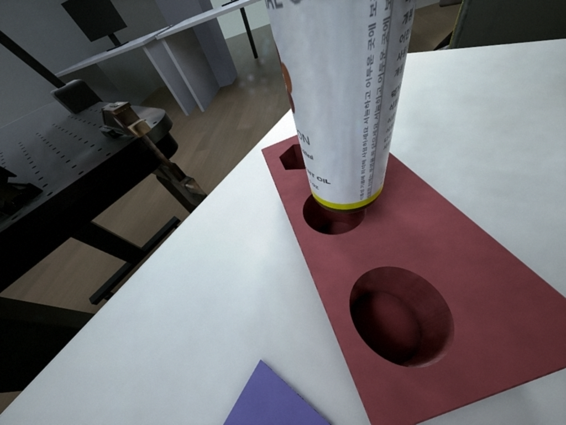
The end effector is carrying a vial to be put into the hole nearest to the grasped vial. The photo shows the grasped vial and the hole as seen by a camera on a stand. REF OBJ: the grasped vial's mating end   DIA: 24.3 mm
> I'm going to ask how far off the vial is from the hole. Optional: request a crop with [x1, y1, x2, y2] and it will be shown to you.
[170, 0, 510, 340]
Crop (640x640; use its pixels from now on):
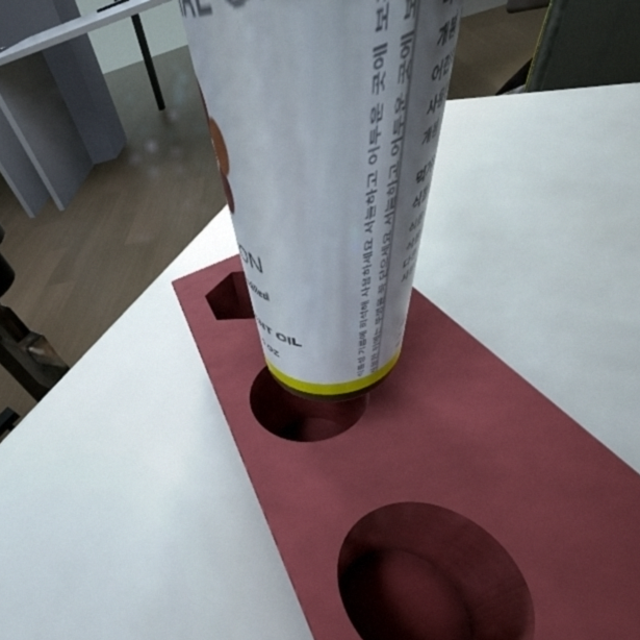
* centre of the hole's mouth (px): (306,391)
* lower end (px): (329,355)
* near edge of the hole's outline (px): (308,442)
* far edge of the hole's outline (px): (305,349)
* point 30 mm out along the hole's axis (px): (296,278)
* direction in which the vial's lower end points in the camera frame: [0.26, 0.58, 0.77]
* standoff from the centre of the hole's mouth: 12 mm
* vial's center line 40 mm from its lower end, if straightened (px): (327,104)
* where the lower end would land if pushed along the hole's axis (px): (329,393)
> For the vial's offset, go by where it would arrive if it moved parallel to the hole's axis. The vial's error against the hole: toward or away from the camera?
Toward
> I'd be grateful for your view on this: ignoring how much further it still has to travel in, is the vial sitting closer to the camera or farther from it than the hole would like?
closer
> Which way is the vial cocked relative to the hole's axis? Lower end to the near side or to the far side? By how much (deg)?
0 degrees
